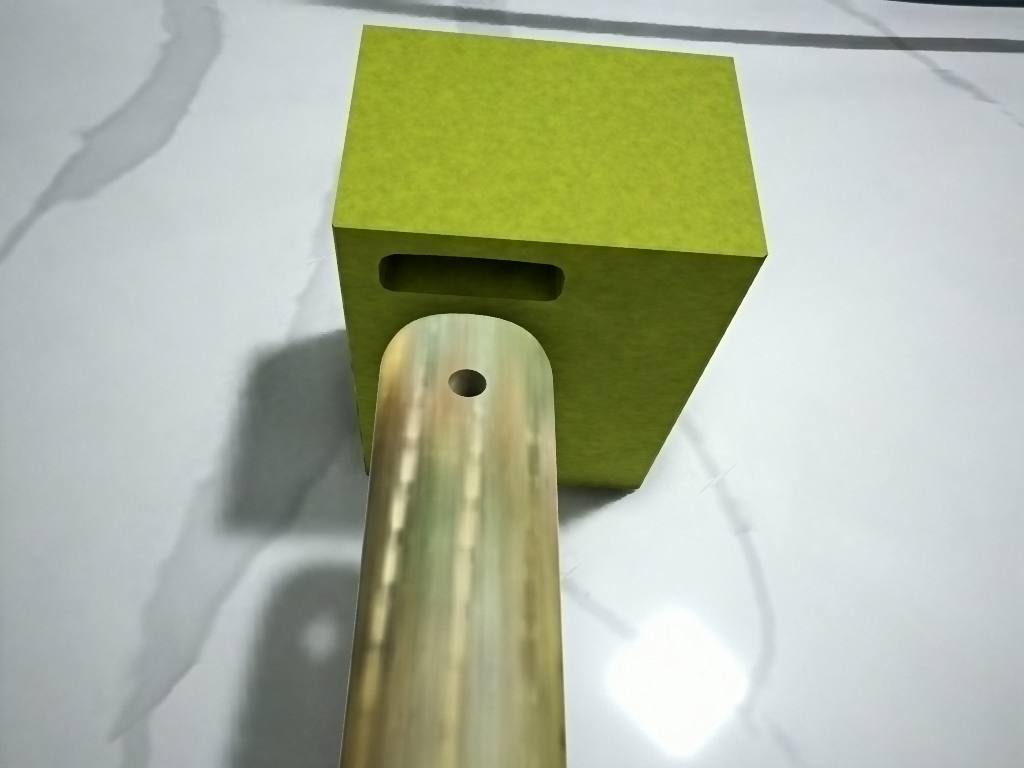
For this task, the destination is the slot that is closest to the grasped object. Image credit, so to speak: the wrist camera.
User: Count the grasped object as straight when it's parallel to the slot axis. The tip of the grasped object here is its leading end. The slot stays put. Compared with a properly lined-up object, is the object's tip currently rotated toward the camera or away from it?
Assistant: The tip is rotated 14° away from the camera.

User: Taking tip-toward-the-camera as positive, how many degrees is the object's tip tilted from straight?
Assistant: -14 degrees

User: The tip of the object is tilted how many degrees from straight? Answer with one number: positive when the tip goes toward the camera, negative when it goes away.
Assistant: -14°

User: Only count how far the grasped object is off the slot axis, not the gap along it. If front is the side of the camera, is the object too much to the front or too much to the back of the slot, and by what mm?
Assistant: Too much to the back, 4 mm.
